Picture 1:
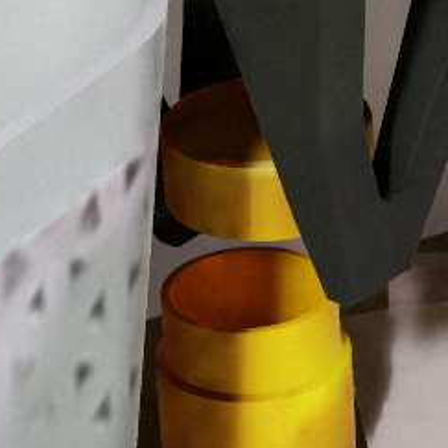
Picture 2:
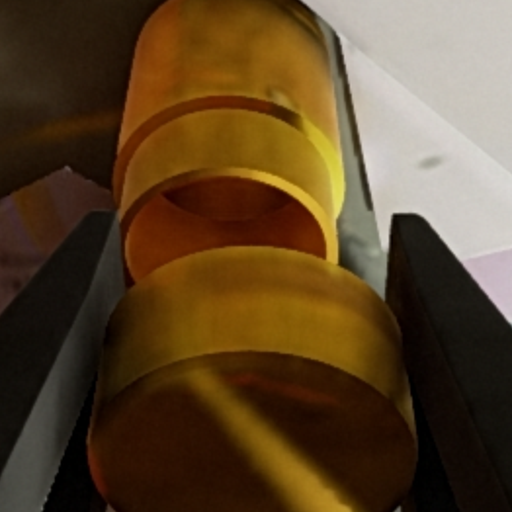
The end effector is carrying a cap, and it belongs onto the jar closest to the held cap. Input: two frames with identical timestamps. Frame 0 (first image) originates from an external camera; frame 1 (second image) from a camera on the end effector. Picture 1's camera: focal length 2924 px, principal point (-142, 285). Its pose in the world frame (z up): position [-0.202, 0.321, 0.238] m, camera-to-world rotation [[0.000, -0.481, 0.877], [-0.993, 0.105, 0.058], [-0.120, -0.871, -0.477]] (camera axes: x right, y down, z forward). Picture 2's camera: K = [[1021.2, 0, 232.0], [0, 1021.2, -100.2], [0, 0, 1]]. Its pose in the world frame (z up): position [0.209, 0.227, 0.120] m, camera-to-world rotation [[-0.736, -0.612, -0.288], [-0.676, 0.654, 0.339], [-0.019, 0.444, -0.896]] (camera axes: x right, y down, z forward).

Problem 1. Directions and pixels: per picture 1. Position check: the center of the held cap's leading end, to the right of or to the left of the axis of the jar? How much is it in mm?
4 mm right

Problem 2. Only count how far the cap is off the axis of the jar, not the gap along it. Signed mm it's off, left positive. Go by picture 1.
-4 mm
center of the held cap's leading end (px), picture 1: (270, 190)
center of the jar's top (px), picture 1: (248, 288)
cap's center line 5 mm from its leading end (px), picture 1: (267, 158)
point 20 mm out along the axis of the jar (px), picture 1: (240, 160)
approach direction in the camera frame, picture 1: [0.12, 0.87, 0.48]
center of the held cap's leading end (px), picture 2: (252, 356)
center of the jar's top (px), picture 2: (226, 254)
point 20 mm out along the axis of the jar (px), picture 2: (220, 418)
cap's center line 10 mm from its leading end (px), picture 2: (251, 455)
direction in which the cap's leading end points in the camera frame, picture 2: [0.03, -0.45, 0.89]
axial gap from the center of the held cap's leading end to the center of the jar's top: 15 mm
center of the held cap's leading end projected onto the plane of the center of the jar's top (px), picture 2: (252, 238)
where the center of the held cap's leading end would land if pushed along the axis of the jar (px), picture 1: (275, 287)
